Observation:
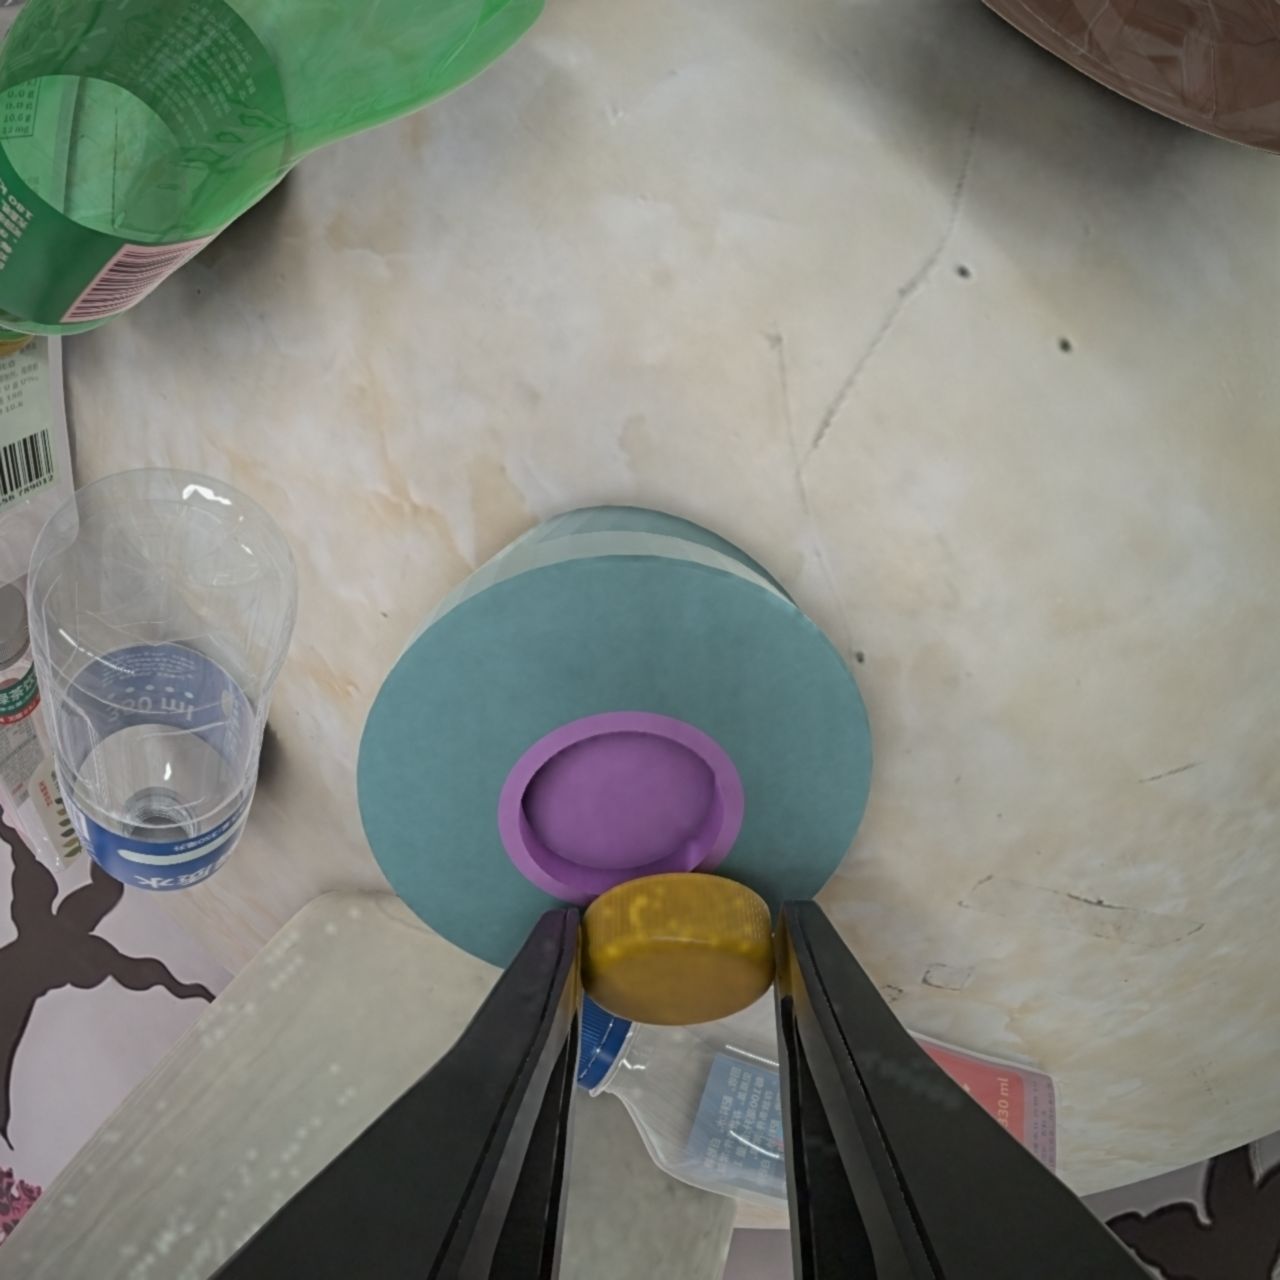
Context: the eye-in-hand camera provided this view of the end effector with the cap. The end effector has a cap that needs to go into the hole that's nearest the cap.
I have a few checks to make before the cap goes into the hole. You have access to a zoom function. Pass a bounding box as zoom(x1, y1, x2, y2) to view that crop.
zoom(420, 670, 880, 1130)
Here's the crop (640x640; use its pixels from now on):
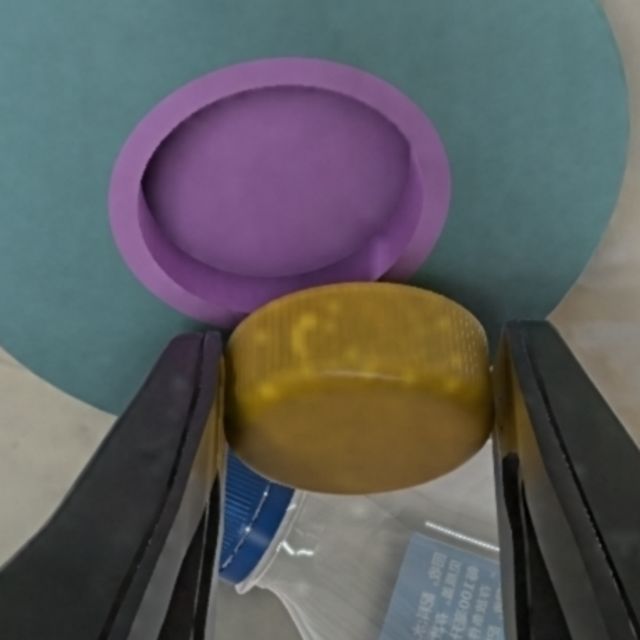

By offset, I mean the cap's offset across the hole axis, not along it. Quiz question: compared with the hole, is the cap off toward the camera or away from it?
Away from it

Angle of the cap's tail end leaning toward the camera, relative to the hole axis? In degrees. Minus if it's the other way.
-9

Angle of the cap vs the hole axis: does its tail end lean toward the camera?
no
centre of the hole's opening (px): [282, 210]
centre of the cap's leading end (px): [356, 360]
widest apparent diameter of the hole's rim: 286 px
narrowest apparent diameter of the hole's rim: 227 px
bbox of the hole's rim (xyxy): [137, 86, 423, 314]
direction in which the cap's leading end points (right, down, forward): [0.00, -0.51, 0.86]
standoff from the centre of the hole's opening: 6 mm
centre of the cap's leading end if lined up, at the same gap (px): [287, 246]
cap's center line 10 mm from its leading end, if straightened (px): [371, 426]
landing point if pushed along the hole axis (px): [348, 323]
